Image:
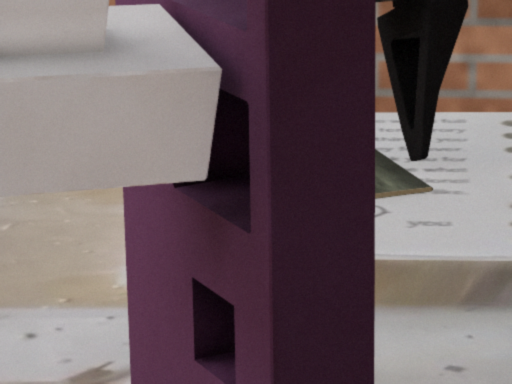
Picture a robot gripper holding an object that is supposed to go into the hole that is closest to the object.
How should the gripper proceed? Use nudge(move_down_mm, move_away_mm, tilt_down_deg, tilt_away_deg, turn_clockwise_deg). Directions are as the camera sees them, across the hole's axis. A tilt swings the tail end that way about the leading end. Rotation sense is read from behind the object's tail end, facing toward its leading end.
nudge(17.2, 1.8, 5, -2, -11)
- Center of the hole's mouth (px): (209, 146)
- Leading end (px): (183, 90)
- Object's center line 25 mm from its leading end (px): (102, 95)
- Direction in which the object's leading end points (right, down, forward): [0.90, -0.08, 0.42]
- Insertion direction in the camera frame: [0.88, -0.16, 0.45]
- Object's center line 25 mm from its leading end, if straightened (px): (104, 102)
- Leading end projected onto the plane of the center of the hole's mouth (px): (202, 87)
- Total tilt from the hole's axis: 5.2 deg
